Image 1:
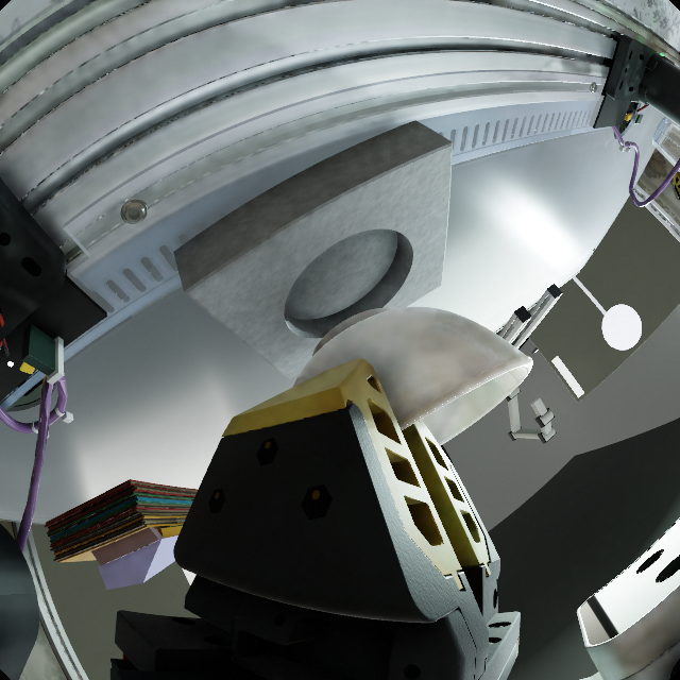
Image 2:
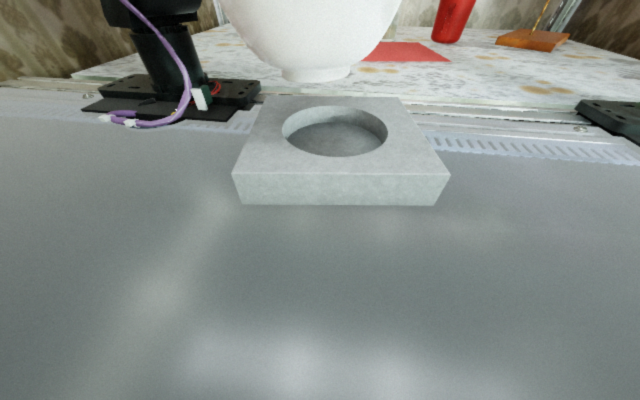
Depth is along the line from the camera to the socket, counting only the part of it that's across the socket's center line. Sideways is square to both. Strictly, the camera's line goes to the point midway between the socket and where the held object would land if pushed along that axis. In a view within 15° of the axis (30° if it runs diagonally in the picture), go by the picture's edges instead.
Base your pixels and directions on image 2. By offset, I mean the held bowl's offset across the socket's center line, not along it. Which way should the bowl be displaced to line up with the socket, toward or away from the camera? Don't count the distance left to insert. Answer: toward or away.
toward
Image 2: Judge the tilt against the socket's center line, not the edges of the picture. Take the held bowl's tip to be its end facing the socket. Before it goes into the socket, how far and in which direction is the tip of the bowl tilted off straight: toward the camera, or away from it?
3° toward the camera
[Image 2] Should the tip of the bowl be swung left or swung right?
It should be swung left.
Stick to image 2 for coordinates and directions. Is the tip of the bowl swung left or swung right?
It's swung right.
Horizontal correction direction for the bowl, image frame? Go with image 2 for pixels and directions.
right
